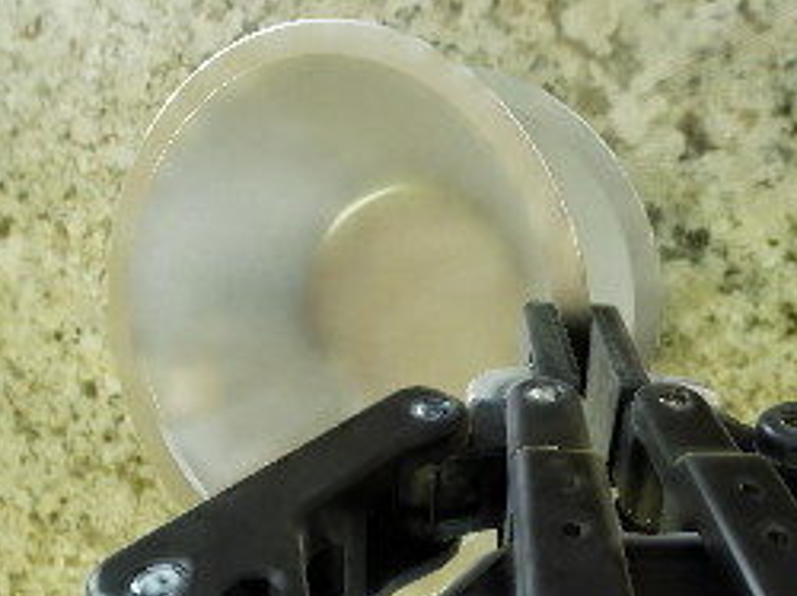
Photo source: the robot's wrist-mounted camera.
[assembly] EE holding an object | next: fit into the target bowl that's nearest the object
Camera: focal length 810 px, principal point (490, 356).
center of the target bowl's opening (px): (422, 304)
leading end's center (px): (415, 310)
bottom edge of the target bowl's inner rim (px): (454, 510)
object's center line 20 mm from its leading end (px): (377, 317)
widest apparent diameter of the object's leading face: 257 px
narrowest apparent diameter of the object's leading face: 218 px
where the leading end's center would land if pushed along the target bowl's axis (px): (423, 309)
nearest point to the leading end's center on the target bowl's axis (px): (414, 305)
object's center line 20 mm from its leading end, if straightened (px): (387, 315)
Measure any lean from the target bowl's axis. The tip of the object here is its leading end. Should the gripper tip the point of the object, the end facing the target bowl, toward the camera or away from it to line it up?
Away from it
